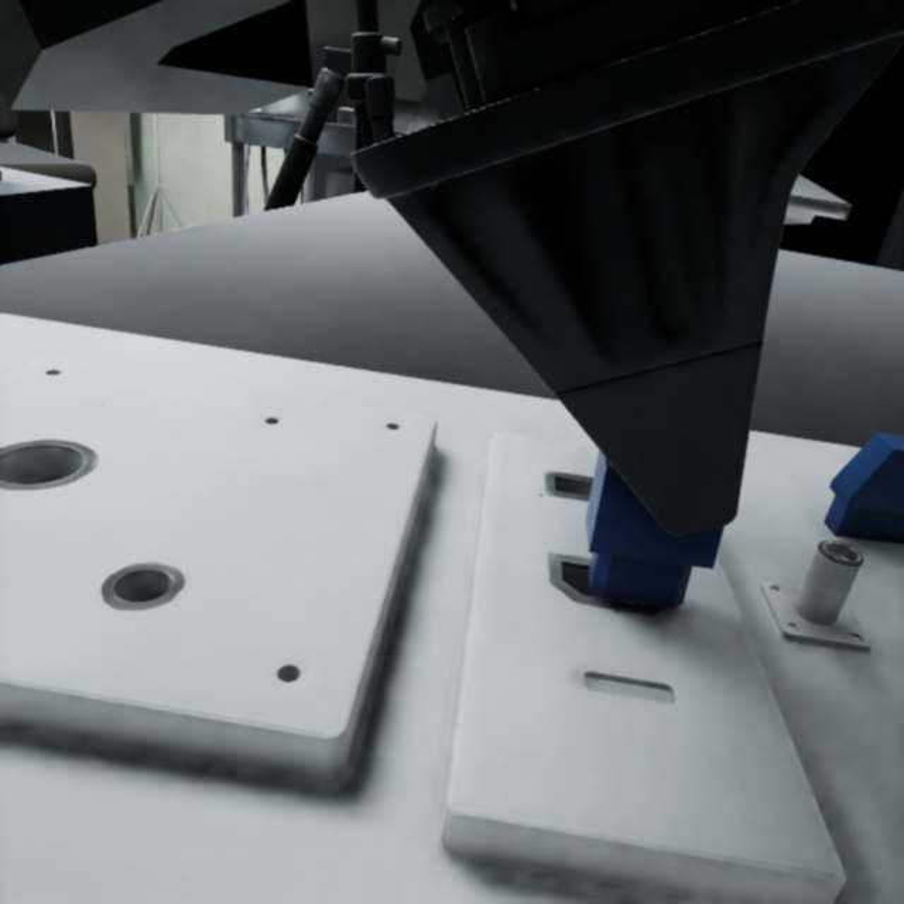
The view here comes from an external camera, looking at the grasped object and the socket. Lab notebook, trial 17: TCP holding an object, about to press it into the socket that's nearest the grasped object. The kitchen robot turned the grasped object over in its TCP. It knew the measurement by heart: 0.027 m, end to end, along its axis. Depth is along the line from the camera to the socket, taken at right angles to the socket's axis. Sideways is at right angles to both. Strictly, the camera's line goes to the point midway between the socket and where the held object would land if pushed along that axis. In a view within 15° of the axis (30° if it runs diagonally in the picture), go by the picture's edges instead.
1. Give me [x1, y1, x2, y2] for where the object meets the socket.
[510, 460, 810, 760]
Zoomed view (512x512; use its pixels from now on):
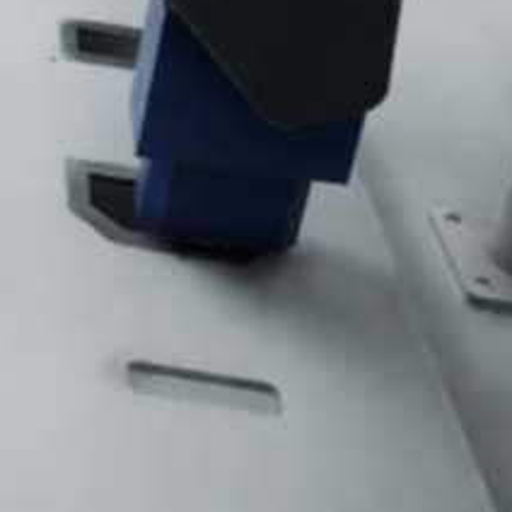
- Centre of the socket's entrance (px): x=171, y=211
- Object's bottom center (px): x=214, y=223
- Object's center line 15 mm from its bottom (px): x=242, y=101
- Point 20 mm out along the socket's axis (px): x=214, y=55
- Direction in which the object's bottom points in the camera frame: [-0.10, 0.91, 0.40]
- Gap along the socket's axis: 1.5 mm
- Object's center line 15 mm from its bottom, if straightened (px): x=248, y=106
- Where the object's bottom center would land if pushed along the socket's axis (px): x=210, y=234

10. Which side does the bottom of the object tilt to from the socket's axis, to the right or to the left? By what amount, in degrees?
Right, 3°

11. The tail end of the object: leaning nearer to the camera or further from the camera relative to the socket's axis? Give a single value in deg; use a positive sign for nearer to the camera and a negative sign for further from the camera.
-2

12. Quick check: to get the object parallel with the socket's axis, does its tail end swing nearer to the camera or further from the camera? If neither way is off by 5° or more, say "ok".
ok

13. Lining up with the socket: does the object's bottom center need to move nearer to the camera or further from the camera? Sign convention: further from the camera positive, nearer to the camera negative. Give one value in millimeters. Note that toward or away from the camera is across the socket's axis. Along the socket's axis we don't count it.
2.1

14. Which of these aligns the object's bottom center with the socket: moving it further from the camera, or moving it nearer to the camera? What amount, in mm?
Further, 2.1 mm
